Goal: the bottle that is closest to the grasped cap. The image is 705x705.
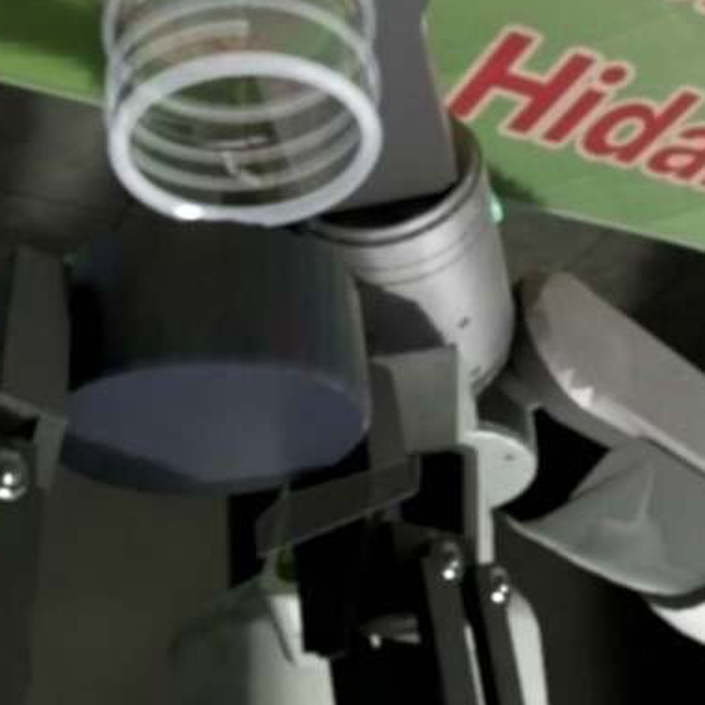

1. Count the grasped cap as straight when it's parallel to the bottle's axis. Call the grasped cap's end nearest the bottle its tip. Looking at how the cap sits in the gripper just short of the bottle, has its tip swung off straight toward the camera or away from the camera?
Its tip has swung 3° away from the camera.
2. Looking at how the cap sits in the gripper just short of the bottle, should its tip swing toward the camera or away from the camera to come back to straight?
Its tip should swing 3° toward the camera.
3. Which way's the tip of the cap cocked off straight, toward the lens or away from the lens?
Away
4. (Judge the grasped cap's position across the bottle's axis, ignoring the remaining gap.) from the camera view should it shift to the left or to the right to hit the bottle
to the right
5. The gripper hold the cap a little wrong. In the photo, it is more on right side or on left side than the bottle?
Left side
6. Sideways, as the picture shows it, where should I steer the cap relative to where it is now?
Further right
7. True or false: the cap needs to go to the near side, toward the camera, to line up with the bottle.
True
